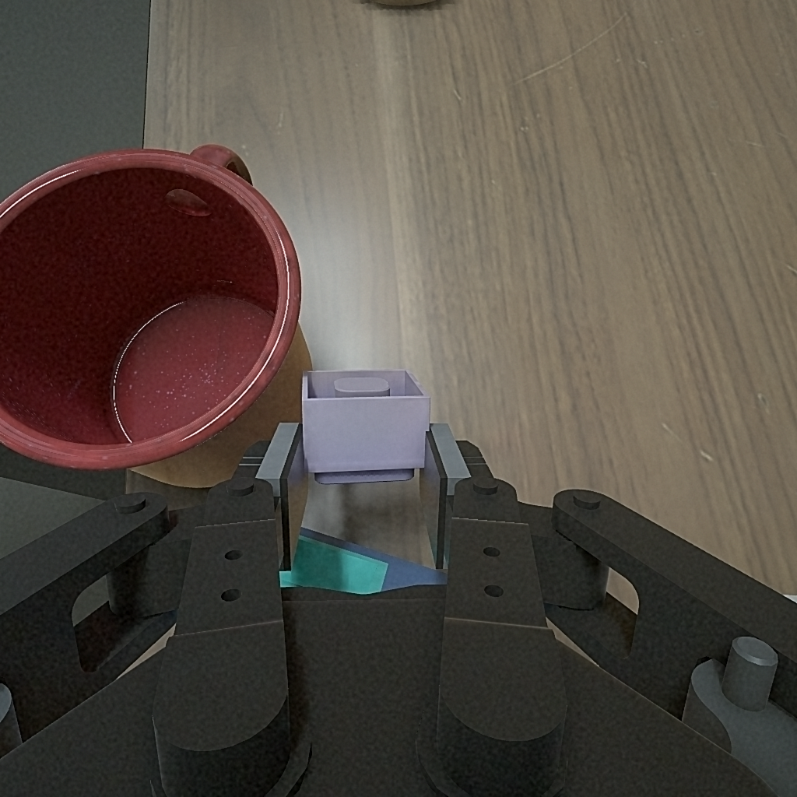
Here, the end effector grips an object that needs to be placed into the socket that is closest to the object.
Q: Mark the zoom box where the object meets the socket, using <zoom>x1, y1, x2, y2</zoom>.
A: <zoom>60, 350, 440, 730</zoom>
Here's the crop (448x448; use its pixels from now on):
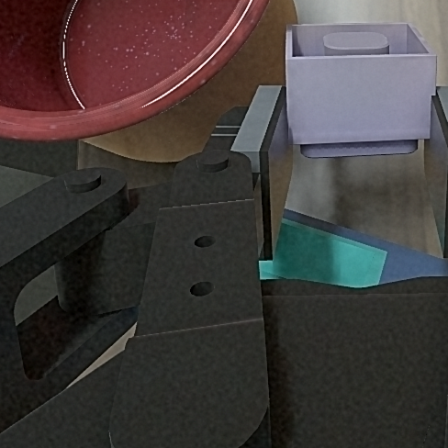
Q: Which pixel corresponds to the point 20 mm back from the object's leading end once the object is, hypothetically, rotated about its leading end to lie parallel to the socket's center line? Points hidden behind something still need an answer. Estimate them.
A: (378, 55)
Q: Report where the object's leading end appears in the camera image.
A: (355, 134)
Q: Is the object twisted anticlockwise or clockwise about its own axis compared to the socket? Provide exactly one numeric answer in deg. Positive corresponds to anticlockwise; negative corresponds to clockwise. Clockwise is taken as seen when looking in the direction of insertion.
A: 16
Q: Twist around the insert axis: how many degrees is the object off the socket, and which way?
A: 16°, counterclockwise
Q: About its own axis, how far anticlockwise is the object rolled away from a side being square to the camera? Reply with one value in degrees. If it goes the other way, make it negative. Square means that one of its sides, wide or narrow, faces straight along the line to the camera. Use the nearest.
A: 5
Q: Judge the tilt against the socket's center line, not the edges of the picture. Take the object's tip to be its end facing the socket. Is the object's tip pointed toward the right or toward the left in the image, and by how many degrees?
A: Toward the right, 15°
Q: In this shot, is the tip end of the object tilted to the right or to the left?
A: It's tilted to the right.
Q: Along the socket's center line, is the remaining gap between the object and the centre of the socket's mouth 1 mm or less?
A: No
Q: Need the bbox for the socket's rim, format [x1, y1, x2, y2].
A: [210, 214, 374, 312]
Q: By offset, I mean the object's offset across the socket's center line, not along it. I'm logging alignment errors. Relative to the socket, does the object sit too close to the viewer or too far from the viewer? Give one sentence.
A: It sits too far from the viewer.
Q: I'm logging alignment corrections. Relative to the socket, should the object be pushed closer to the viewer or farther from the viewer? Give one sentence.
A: It should be pushed closer to the viewer.
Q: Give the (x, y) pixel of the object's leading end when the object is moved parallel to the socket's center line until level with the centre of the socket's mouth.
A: (321, 252)
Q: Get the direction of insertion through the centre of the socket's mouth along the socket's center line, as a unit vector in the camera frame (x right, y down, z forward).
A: [-0.28, 0.95, 0.11]
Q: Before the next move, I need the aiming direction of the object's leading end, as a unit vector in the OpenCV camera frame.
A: [-0.02, 0.96, 0.27]
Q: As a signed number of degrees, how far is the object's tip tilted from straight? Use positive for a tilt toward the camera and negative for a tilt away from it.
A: -9°
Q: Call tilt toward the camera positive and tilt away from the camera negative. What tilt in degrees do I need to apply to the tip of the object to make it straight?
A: +9°
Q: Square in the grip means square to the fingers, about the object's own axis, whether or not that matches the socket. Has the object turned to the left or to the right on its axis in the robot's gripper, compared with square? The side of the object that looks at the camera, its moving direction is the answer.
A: Right
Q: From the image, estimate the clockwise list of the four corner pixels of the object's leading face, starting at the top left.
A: (299, 116), (401, 112), (420, 154), (300, 159)
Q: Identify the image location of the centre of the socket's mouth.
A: (300, 257)
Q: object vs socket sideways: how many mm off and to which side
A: 4.4 mm, right
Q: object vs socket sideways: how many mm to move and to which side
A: 4.4 mm, left
